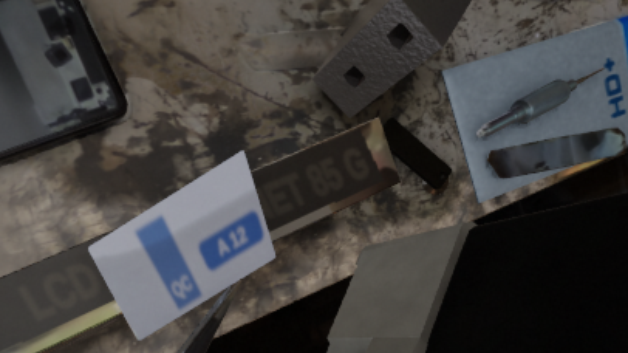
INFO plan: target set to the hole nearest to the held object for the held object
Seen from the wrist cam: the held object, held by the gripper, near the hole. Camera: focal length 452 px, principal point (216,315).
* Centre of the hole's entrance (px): (399,37)
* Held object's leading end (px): (237,279)
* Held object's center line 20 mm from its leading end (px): (209,323)
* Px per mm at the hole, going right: 2.2
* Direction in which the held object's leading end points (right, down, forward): [0.52, -0.82, 0.24]
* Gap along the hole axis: 140.5 mm
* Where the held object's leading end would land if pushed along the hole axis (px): (391,47)
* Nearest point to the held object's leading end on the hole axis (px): (242,274)
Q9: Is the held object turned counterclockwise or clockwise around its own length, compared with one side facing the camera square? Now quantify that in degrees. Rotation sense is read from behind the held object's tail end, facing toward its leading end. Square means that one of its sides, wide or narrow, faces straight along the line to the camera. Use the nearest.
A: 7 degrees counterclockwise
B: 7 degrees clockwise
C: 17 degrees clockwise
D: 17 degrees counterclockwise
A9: C
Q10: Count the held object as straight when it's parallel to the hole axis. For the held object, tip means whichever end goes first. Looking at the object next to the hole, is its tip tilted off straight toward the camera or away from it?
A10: Its tip is tilted off toward the camera.
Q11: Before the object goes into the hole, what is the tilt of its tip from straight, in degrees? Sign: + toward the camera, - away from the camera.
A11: +4°
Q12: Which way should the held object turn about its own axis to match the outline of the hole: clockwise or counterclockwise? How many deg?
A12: 2 degrees counterclockwise
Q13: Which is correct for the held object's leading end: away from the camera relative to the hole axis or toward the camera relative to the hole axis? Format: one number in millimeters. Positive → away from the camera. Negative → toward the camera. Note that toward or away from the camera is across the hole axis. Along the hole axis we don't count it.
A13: 6.2
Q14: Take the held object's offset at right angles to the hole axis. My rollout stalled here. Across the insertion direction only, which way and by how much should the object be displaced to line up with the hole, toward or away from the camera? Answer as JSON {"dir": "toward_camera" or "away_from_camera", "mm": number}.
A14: {"dir": "toward_camera", "mm": 6.2}
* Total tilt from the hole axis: 4 degrees
